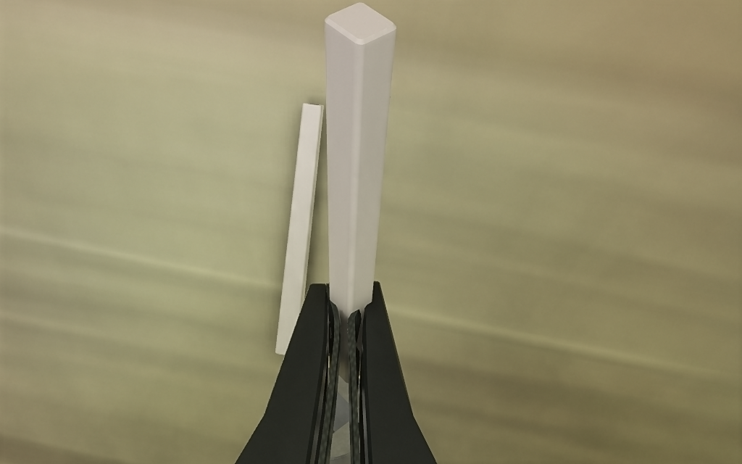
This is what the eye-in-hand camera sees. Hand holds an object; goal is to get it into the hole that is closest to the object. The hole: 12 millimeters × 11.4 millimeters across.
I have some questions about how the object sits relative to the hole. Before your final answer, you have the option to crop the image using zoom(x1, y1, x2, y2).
zoom(220, 230, 450, 460)
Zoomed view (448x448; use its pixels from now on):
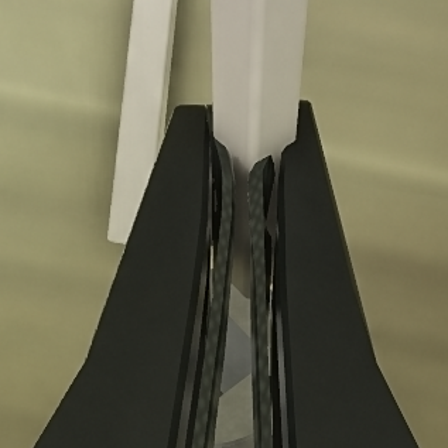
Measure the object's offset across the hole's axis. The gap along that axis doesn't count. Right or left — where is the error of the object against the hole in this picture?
Right
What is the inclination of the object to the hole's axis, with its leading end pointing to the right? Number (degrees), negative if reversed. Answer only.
0
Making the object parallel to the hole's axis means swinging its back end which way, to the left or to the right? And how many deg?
0°
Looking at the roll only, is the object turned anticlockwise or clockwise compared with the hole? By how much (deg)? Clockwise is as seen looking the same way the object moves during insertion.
0°
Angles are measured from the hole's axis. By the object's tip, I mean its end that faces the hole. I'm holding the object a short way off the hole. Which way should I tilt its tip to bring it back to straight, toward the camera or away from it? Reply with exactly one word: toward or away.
toward
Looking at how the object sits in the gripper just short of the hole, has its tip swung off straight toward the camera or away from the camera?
Its tip has swung 3° away from the camera.
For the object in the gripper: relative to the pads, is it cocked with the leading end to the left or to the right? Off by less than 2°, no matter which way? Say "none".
none
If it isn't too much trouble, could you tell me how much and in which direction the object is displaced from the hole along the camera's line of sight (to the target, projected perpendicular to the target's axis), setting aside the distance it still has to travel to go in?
6.2 mm toward the camera
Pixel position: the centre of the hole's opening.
(206, 352)
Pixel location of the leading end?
(249, 269)
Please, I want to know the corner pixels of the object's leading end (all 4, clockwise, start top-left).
(212, 265), (250, 237), (286, 274), (248, 303)
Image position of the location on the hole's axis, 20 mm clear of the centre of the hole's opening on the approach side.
(207, 265)
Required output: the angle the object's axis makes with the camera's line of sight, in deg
30°
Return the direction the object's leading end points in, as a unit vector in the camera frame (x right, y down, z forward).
[-0.04, 0.66, 0.75]
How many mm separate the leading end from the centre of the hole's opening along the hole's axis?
28.8 mm
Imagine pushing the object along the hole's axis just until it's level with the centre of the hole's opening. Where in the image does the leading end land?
(243, 396)
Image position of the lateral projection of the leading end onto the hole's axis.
(207, 222)
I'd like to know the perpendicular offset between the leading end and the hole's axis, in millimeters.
7.9 mm
